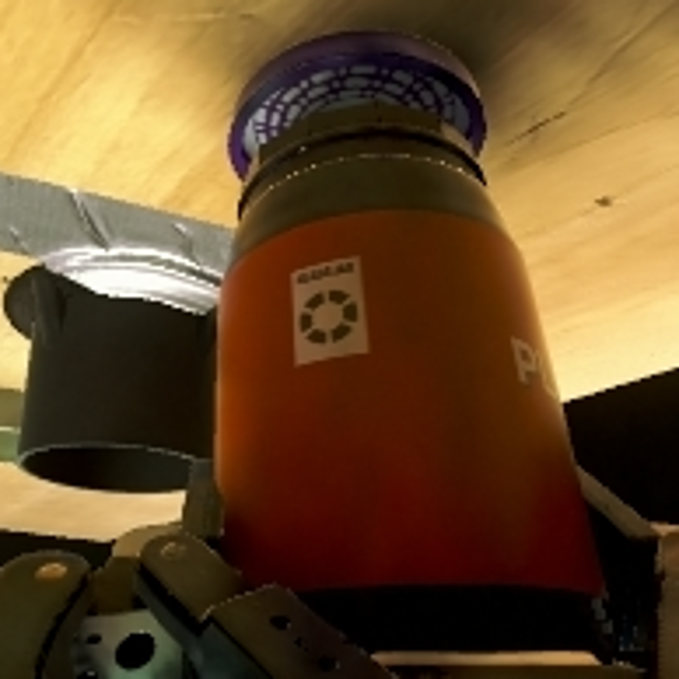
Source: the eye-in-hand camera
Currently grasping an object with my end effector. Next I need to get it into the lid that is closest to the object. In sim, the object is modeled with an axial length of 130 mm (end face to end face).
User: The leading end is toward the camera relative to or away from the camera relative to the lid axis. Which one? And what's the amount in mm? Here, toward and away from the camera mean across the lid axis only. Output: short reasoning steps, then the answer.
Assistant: Leading end at (355, 184), lid at (353, 150)
Gap along the axis ≈ 10.0 mm
Pushed straight in, it lands at (353, 154)
Its miss has a component of 3.8 px away from the camera
Scale that way ≈ 2.41 px/mm
Offset = 3.8 / 2.41 = 1.6 mm
Final answer: 1.6 mm away

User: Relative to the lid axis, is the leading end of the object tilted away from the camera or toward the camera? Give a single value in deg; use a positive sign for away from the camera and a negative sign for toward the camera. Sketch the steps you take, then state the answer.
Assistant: If it were straight, the object would be seen about 54° from end-on
It's seen about 51° from end-on
Its back end leans 54 - 51 = 3° toward the camera, so its leading end points away from the camera
Final answer: 3
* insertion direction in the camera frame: [0.03, -0.90, 0.43]
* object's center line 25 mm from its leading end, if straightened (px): (360, 267)
